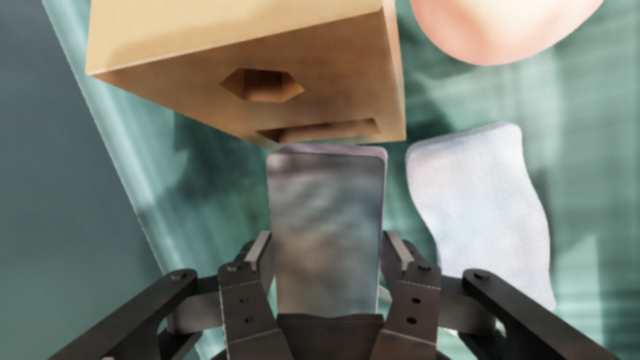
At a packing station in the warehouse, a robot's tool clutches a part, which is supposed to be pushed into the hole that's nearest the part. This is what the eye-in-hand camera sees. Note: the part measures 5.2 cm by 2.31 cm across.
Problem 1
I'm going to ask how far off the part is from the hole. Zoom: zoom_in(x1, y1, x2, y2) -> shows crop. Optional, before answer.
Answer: zoom_in(130, 0, 480, 350)
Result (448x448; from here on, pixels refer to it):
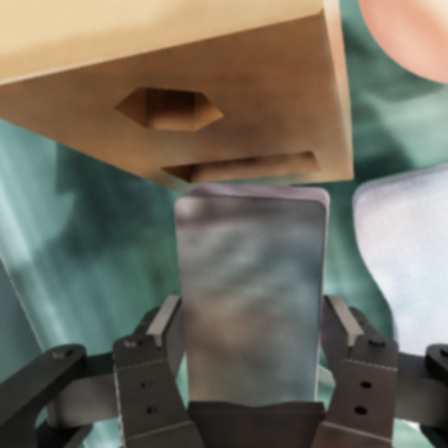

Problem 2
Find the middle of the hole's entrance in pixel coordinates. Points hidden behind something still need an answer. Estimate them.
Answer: (242, 169)

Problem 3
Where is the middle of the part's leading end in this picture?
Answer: (253, 191)

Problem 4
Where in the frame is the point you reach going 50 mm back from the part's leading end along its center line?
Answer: (253, 314)

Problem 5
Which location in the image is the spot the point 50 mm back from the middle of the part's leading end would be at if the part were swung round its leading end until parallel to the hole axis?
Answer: (255, 336)

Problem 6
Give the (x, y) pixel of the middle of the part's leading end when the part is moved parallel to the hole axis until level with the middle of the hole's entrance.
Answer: (253, 168)

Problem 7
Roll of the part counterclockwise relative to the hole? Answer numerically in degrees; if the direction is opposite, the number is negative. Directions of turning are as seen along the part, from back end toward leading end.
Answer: -3.5

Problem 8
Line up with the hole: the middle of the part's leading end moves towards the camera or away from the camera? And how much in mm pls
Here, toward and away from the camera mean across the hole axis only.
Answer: away, 2.0 mm

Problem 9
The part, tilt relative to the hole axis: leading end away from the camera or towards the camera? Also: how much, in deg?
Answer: towards, 26.1°
